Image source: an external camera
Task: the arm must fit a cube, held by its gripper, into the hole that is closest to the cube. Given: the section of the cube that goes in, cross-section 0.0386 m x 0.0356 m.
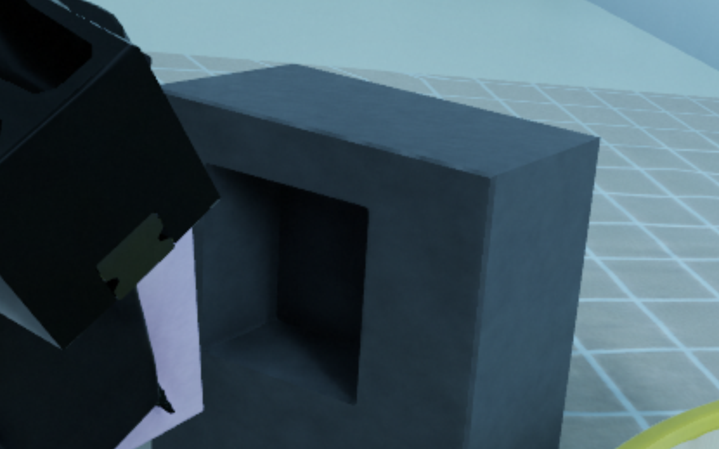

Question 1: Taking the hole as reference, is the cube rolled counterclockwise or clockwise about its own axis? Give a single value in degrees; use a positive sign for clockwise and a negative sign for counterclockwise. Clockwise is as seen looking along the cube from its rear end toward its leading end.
3.9
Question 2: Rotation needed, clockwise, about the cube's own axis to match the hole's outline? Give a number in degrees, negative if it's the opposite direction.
-3.9
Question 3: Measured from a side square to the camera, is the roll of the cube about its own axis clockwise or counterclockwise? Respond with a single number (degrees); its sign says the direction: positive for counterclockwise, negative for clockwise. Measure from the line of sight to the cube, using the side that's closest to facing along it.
-34.9
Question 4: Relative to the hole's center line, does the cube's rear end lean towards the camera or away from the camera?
away
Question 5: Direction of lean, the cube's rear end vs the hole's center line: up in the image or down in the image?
down
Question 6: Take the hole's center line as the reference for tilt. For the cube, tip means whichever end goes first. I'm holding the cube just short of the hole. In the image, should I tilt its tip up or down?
Down
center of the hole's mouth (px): (281, 285)
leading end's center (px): (124, 275)
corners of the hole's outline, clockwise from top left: (204, 162), (369, 207), (356, 405), (201, 353)
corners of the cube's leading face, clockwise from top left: (40, 134), (196, 205), (205, 411), (61, 334)
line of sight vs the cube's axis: 57.3°
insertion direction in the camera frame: [0.37, -0.29, 0.88]
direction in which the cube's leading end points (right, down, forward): [0.50, -0.38, 0.78]
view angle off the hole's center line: 41.6°
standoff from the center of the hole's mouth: 36.0 mm
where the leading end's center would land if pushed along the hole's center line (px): (264, 228)
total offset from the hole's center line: 11.2 mm
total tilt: 10.4°
